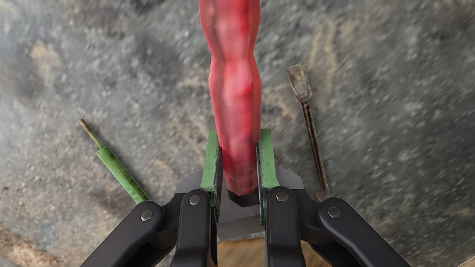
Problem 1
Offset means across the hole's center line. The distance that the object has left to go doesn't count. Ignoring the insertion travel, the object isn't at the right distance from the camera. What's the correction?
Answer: Bring it closer to the camera.
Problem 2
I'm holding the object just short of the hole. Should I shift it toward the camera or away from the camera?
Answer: I should shift it toward the camera.
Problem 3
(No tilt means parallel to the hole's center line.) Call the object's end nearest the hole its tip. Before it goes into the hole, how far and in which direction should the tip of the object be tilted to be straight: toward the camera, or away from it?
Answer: 2° away from the camera
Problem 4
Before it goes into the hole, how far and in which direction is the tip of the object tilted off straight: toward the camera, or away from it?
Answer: 2° toward the camera
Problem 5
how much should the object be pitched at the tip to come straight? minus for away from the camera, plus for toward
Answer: -2°
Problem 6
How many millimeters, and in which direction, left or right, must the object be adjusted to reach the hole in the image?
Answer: 3 mm, right
